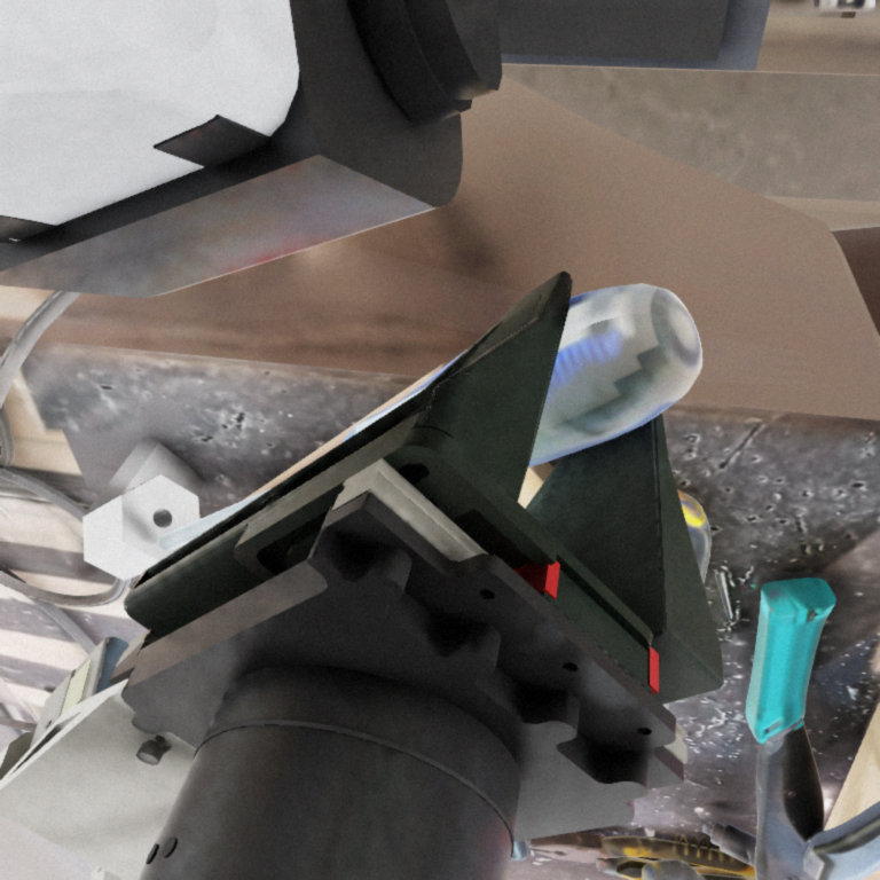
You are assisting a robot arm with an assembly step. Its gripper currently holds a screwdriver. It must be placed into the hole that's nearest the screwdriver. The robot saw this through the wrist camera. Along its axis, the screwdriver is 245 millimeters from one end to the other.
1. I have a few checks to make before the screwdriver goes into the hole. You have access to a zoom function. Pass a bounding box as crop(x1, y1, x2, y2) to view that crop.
crop(80, 510, 200, 630)
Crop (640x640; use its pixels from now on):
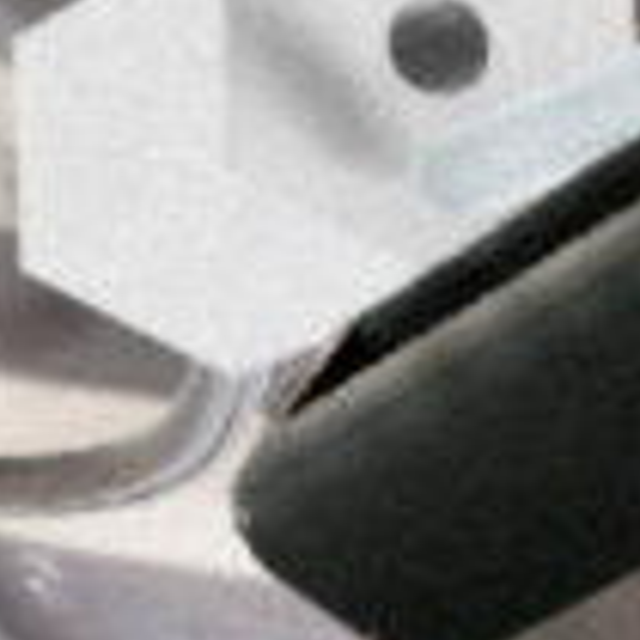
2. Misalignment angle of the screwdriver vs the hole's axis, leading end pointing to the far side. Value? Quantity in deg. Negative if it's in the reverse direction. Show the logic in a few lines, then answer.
If it were straight, the screwdriver would be seen about 26° from end-on
It's seen about 27° from end-on
Its tail end leans 27 - 26 = 1° to the far side, so its leading end points to the near side
Answer: -1
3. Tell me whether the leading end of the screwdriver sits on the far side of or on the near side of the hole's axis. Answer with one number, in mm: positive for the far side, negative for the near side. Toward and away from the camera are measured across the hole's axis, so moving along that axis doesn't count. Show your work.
Leading end at (453, 177), hole at (439, 44)
Gap along the axis ≈ 6.2 mm
Pushed straight in, it lands at (420, 191)
Its miss has a component of 79.5 px to the near side
Scale that way ≈ 11.71 px/mm
Offset = 79.5 / 11.71 = 6.8 mm
Answer: -6.8
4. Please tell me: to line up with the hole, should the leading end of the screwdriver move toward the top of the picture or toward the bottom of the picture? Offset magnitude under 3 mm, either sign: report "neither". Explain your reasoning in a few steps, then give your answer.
Leading end at (453, 177), hole at (439, 44)
Gap along the axis ≈ 6.2 mm
Pushed straight in, it lands at (420, 191)
Its miss has a component of 125.4 px toward the bottom of the picture
Scale that way ≈ 12.24 px/mm
Offset = 125.4 / 12.24 = 10.2 mm
Answer: up
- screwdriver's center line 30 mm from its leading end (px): (630, 102)
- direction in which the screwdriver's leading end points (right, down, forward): [-0.68, 0.28, 0.67]
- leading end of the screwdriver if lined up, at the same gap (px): (472, 29)
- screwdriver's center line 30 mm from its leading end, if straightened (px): (627, 102)
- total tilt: 0°
